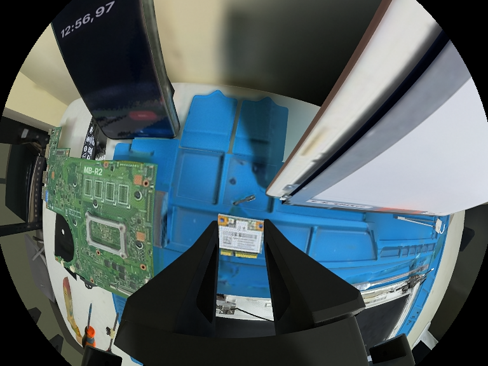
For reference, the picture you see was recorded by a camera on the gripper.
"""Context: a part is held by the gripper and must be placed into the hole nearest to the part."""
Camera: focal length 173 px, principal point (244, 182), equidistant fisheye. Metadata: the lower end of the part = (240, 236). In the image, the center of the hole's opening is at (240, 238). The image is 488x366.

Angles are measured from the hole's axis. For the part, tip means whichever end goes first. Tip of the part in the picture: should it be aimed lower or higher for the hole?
lower

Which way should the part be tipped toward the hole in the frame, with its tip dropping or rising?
dropping

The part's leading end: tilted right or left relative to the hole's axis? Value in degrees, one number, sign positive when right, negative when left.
0

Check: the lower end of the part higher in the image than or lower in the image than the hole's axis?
higher

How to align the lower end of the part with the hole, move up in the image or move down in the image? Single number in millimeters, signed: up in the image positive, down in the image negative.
-3.8

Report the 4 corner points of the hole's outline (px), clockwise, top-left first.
(173, 206), (312, 226), (305, 262), (169, 243)

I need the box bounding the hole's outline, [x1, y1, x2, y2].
[169, 206, 312, 262]

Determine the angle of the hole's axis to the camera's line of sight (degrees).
15 degrees

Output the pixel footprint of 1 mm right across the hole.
1.3

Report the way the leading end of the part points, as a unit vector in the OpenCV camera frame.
[-0.02, -0.13, 0.99]

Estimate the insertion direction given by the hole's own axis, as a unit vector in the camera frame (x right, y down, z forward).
[-0.01, 0.05, 1.00]

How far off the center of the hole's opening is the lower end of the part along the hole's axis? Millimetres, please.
Unclear from this far: probably 4 to 18 mm. A closer look would help.

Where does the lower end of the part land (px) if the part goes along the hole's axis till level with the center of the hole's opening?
(240, 233)

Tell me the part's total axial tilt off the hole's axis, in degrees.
10 degrees
